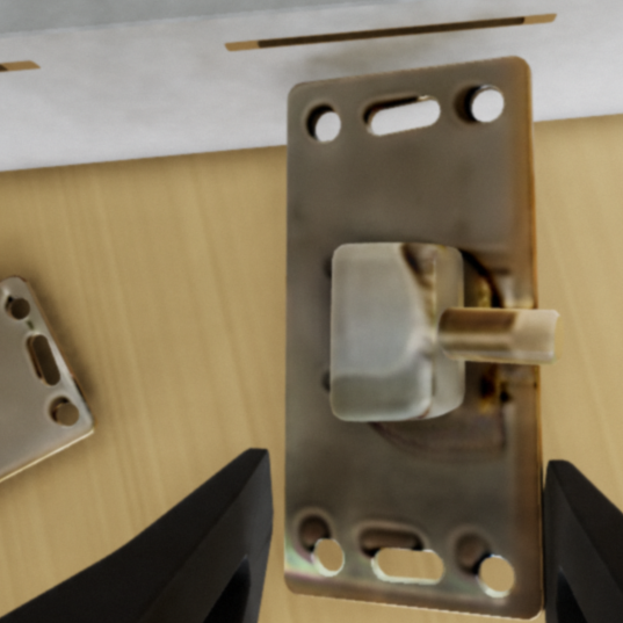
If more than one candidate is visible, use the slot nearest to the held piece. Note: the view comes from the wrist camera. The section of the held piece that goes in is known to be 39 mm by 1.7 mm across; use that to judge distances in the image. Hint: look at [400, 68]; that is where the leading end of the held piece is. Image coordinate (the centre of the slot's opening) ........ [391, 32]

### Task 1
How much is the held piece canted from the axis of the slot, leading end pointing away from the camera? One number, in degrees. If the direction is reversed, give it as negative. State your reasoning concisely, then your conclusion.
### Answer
If it were straight, the held piece would be seen about 70° from end-on
It's seen about 71° from end-on
Its rear end leans 71 - 70 = 1° away from the camera, so its leading end points toward the camera
So: -1
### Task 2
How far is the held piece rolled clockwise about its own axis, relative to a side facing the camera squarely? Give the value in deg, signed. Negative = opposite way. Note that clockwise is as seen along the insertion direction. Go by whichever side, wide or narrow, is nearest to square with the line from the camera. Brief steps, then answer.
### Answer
Across its leading end, its midline runs from [290, 85] to [525, 50]
Square to the camera, that would run from [273, 69] to [527, 67]
So it's rolled about 23° counterclockwise
So: -23
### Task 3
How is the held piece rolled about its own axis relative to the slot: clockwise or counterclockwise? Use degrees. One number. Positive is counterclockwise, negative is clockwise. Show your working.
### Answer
Across its leading end, its midline runs from [290, 85] to [525, 50]
Matched to the slot, that would run from [273, 70] to [527, 67]
So it's rolled about 23° counterclockwise
So: 23
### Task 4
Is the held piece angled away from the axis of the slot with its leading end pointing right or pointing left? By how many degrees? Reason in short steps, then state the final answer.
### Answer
Leading end at [400, 68]
50 mm back along its center line: [405, 409]
If it were straight, that would be at [434, 408]
The difference has a component of 29.3 px left
At about 7.03 px/mm, that's 29.3 / 7.03 = 4.2 mm
Its rear end leans asin(4.2 / 50) = 5° that way, so its leading end points right
So: right, 5°
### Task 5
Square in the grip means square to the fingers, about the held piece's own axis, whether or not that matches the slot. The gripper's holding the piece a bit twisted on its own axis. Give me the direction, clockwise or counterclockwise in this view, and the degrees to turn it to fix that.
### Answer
Clockwise, 22°
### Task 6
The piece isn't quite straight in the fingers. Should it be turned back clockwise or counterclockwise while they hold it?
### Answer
It should be turned back clockwise, 22 degrees.
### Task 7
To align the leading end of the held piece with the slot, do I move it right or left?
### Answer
left
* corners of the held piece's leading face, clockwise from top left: [287, 83], [523, 48], [526, 52], [293, 86]
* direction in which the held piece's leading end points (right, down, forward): [-0.01, -1.00, 0.09]
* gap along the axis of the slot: 5.7 mm
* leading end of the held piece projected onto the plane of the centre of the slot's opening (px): [397, 32]
